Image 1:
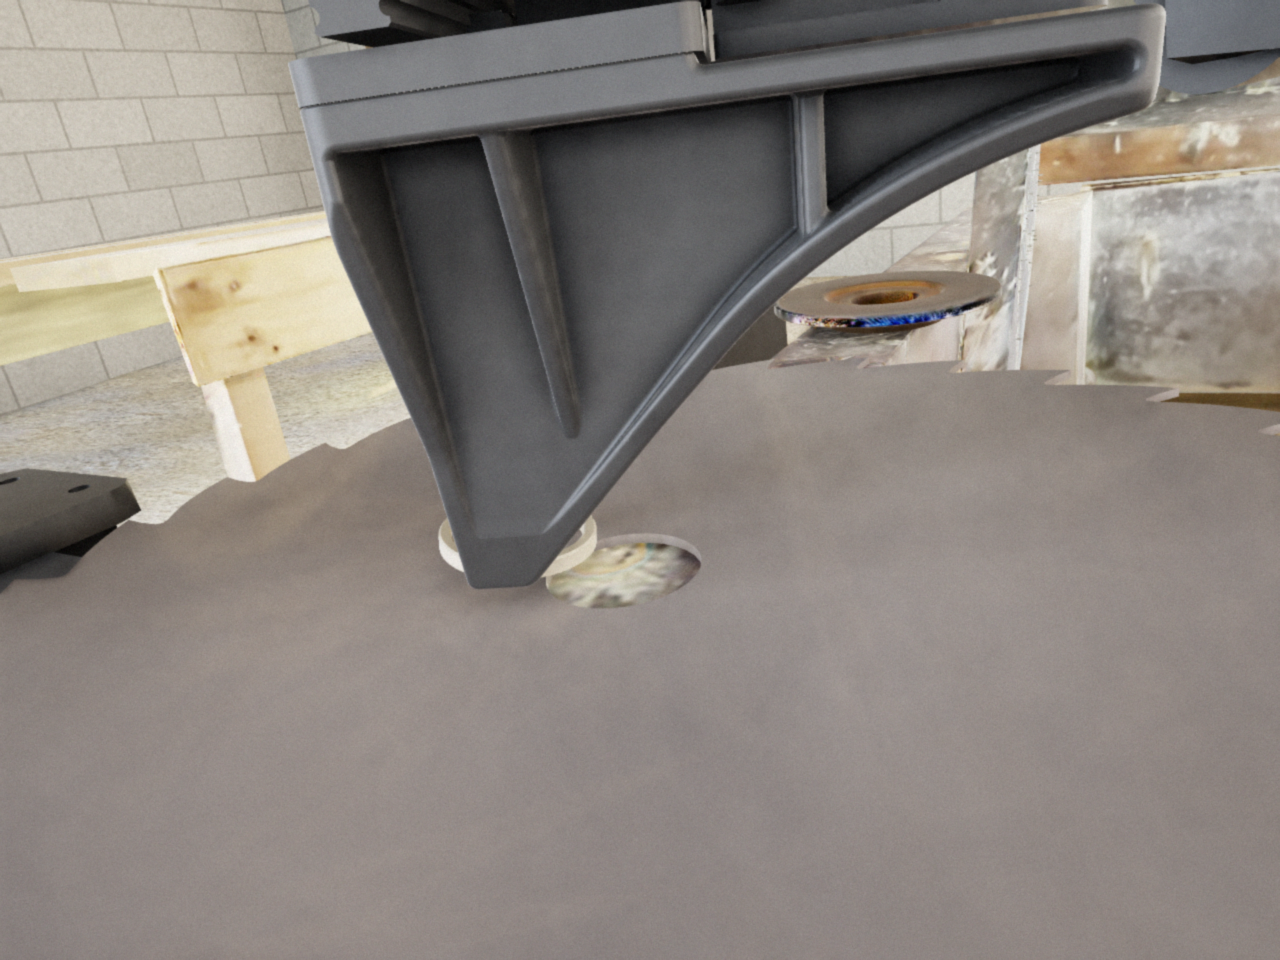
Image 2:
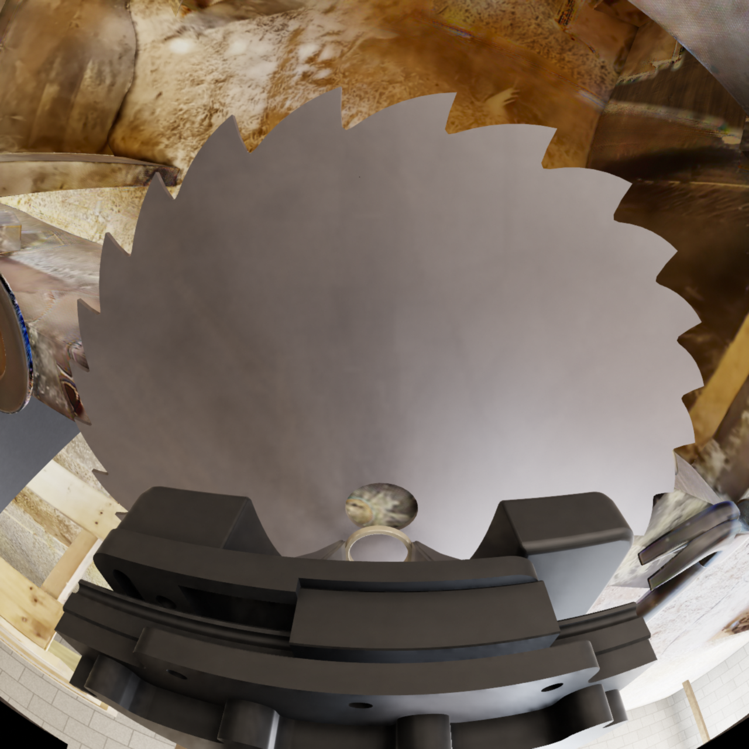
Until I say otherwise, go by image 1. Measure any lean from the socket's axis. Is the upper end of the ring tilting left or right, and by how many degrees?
Right, 8.8 degrees
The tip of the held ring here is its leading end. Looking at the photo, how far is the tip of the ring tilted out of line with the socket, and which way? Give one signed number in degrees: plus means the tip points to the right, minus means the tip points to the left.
-8.8°
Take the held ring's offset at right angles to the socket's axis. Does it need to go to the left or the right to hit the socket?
right
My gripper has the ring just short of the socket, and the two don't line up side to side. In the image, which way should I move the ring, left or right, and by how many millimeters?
Right, 19.0 mm
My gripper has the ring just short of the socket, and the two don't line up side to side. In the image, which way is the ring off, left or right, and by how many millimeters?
Left, 19.0 mm
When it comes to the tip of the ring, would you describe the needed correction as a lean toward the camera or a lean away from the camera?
Toward
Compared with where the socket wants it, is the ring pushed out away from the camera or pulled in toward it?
Pushed out
